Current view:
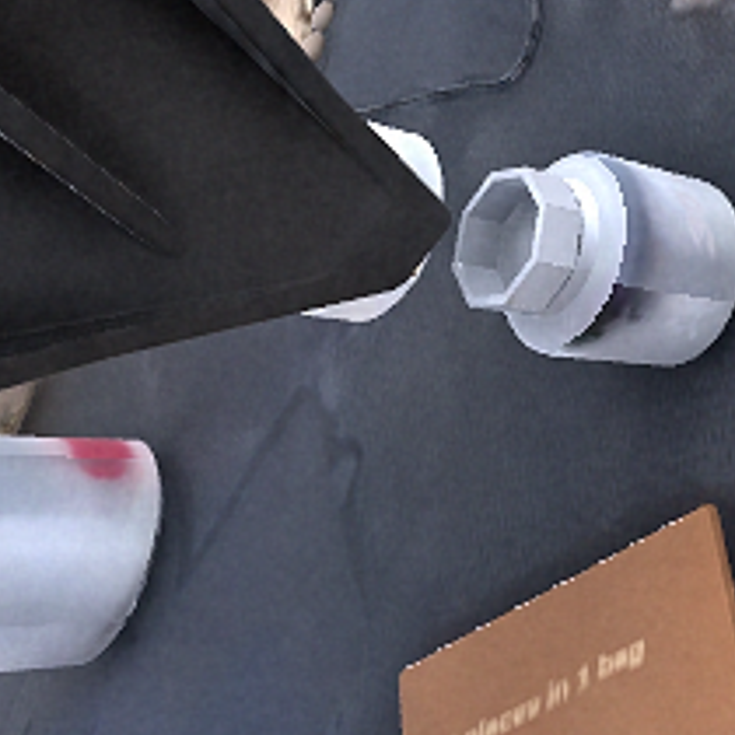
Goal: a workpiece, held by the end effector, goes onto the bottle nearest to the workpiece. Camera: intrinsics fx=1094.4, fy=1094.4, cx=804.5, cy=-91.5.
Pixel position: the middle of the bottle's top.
[497, 235]
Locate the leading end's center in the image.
[392, 226]
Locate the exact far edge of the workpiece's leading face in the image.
[347, 217]
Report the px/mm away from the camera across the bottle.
3.9
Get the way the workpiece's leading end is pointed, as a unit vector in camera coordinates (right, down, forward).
[0.61, 0.38, 0.69]
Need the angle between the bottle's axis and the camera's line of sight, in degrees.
53.6
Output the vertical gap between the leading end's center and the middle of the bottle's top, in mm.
13.3
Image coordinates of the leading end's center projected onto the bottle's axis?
[424, 220]
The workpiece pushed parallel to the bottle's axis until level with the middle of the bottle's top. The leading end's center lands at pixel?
[465, 240]
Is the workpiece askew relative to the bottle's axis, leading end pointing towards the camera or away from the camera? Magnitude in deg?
0.3° towards
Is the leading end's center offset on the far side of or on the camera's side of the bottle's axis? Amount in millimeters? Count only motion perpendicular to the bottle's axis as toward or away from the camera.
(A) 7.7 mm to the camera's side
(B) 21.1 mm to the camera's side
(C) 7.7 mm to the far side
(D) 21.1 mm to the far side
C
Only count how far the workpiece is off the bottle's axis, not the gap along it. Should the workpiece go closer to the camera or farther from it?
Closer
